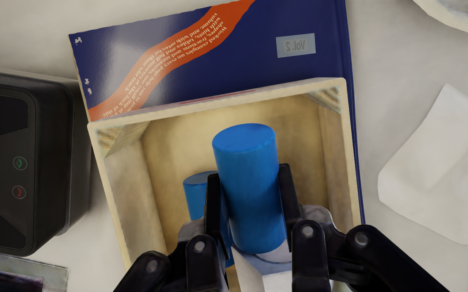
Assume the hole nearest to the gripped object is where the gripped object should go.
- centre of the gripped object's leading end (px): (259, 234)
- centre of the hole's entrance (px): (280, 237)
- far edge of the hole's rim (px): (276, 216)
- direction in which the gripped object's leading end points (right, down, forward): [0.17, 0.88, 0.45]
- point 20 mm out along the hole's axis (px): (276, 207)
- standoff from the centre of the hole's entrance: 1.1 mm
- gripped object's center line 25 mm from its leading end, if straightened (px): (253, 196)
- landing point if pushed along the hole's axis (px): (260, 235)

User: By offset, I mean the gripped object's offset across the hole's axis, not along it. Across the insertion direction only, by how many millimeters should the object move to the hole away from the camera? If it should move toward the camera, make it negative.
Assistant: -3.0 mm

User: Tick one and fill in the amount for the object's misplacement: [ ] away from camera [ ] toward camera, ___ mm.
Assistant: Away from camera, 3.0 mm

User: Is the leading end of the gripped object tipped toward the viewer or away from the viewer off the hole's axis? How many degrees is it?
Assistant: 0.6 deg away

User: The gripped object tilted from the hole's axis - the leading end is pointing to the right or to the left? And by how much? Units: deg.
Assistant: 0.1 deg left
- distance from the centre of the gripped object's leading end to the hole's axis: 11.3 mm
